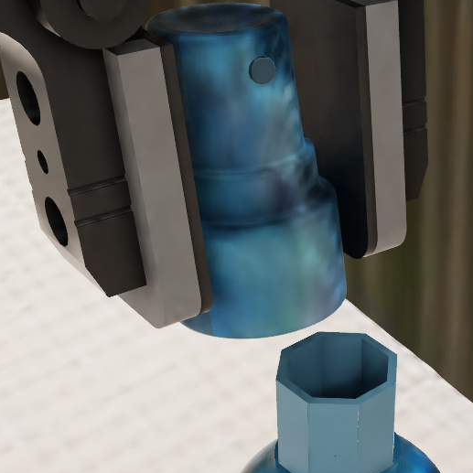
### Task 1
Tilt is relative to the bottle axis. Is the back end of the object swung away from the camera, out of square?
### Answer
Yes
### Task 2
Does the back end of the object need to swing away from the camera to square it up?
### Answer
No
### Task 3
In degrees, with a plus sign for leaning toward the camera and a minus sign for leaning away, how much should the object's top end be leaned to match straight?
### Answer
+7°
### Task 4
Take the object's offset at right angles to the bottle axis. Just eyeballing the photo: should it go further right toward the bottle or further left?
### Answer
It should go further right.
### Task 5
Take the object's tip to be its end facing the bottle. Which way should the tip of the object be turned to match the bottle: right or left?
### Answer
Left
